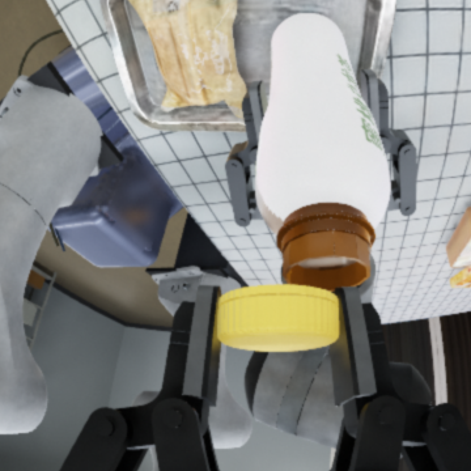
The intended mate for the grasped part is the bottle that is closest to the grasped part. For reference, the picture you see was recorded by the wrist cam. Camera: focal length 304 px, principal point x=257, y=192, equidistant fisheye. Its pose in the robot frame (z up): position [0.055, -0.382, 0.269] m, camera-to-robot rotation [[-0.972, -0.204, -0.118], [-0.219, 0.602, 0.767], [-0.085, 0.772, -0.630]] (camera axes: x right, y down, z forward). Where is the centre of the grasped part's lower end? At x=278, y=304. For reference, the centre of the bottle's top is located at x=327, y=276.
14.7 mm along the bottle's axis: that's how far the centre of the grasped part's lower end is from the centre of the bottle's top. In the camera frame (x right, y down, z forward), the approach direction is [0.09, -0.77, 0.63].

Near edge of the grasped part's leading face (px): x=273, y=283
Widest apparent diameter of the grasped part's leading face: 120 px
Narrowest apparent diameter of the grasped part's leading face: 35 px
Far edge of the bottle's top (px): x=324, y=292
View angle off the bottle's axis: 66 degrees
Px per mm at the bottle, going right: 2.6
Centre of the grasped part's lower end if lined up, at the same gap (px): x=327, y=312
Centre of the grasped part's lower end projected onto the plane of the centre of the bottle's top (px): x=280, y=265
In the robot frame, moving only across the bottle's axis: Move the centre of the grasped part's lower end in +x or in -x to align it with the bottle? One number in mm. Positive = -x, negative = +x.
+20
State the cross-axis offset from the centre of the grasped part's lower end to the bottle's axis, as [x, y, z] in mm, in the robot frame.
[-19.6, 3.4, 0.0]
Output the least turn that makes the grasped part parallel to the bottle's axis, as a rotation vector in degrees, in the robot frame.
[1, 4, 0]
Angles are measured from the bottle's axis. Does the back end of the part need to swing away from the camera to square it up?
No
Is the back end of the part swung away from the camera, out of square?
Yes
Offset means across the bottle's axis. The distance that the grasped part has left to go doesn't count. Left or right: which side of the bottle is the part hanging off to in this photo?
left
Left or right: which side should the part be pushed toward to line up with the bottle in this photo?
right
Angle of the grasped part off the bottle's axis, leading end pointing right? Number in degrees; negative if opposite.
-3
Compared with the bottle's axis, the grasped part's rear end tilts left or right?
Right
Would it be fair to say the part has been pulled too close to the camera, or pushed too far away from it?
pulled
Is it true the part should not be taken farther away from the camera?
No
